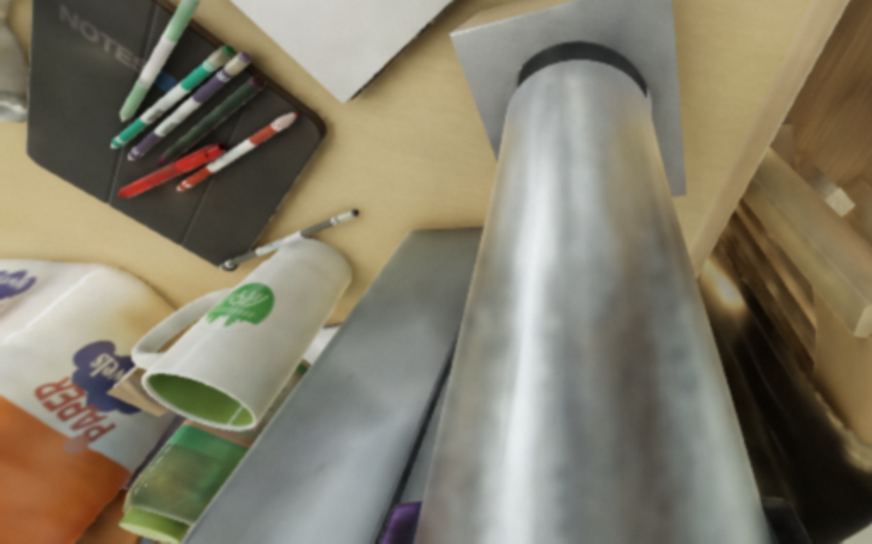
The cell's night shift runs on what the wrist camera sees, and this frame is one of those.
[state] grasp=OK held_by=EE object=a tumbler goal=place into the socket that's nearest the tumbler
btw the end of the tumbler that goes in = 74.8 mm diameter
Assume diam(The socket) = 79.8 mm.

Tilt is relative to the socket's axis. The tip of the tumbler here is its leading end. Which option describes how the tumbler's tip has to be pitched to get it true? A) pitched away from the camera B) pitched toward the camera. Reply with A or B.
A
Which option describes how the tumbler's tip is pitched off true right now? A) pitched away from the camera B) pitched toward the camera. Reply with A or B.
B
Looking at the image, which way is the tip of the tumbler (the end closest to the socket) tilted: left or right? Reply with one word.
left
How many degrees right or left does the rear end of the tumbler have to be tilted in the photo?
6.5° left.
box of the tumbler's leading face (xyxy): [507, 58, 648, 176]
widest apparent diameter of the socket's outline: 146 px
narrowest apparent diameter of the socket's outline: 137 px
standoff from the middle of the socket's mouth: 10.3 mm
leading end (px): (576, 125)
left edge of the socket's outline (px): (505, 106)
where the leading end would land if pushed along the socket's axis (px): (578, 117)
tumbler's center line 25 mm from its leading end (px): (577, 155)
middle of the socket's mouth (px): (576, 117)
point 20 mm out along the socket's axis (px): (574, 133)
